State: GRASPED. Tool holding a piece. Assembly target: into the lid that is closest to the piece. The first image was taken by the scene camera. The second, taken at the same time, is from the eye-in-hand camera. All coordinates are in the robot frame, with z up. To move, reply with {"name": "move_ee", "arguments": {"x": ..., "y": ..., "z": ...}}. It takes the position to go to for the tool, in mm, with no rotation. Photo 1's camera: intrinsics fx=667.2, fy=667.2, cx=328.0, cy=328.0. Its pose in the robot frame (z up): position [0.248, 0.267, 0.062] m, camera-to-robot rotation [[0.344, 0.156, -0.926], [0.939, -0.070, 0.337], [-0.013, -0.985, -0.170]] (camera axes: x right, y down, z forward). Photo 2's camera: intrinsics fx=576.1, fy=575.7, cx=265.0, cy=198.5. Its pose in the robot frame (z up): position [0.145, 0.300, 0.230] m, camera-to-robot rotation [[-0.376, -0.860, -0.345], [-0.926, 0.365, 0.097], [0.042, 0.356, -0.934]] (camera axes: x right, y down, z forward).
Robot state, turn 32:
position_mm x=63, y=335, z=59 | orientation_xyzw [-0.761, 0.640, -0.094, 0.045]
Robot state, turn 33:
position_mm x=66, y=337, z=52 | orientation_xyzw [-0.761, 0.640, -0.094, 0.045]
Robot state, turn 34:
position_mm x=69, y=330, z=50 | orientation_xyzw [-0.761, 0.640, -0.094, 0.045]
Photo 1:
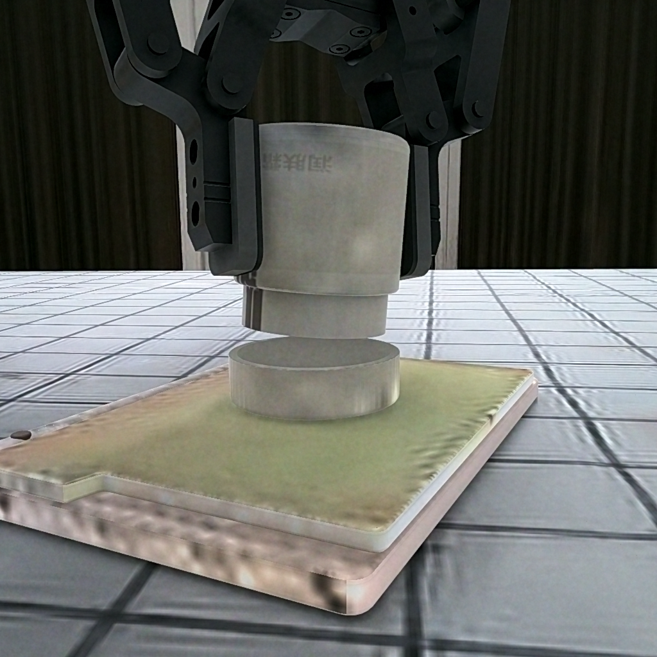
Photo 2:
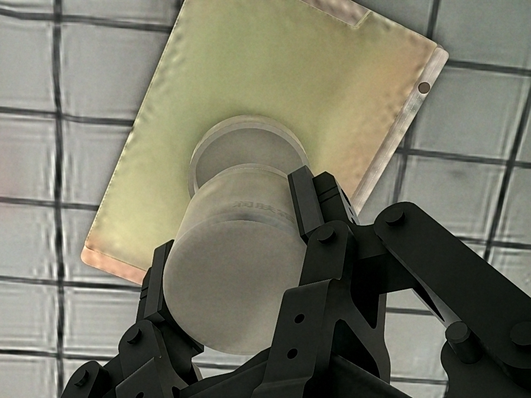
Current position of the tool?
x=69, y=330, z=50

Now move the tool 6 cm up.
{"name": "move_ee", "arguments": {"x": 69, "y": 330, "z": 110}}
